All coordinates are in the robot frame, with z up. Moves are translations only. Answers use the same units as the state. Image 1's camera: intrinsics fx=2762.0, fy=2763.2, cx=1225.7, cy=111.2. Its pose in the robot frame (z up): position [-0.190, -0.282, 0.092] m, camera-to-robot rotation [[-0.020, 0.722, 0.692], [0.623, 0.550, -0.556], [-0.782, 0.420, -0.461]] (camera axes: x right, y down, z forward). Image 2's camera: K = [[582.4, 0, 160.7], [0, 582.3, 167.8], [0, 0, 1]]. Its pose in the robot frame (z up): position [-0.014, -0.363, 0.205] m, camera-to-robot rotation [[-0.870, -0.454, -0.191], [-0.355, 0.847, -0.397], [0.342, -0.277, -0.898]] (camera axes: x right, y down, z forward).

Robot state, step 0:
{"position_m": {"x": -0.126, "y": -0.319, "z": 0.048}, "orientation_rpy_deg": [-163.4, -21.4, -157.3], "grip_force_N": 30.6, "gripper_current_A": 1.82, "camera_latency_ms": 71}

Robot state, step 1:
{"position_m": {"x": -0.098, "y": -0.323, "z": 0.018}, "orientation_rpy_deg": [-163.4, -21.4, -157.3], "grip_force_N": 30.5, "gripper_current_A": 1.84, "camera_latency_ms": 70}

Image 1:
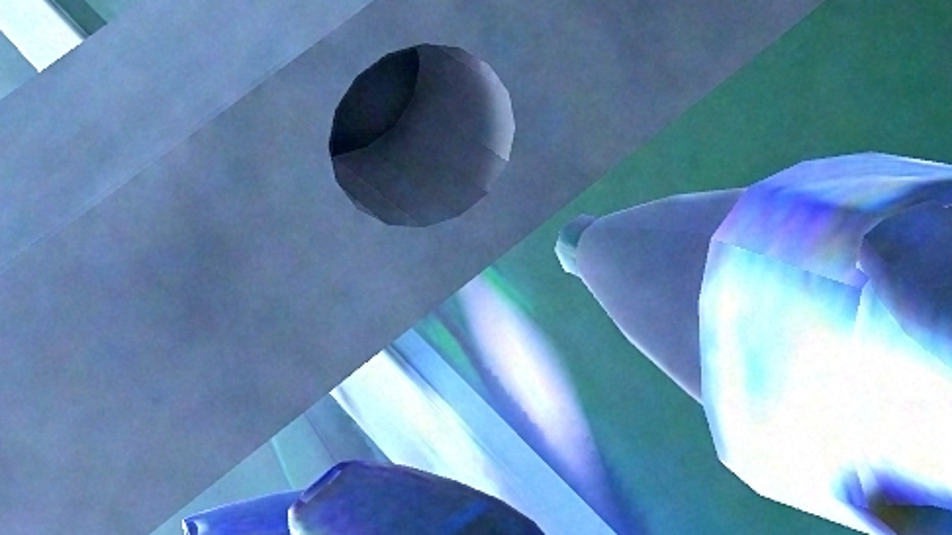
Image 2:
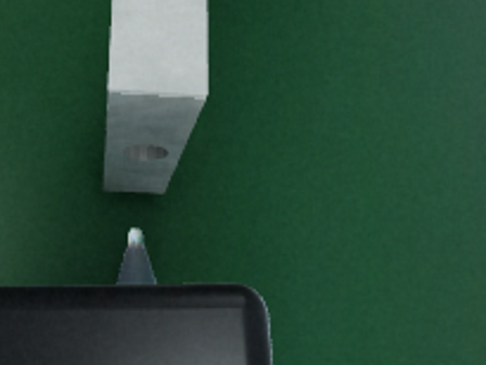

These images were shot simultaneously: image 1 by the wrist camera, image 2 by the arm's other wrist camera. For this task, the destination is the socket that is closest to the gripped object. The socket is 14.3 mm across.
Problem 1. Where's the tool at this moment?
{"x": -0.098, "y": -0.323, "z": 0.018}
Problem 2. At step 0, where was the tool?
{"x": -0.126, "y": -0.319, "z": 0.048}
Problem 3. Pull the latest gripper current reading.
1.84 A
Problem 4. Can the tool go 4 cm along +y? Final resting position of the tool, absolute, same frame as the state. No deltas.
{"x": -0.098, "y": -0.283, "z": 0.018}
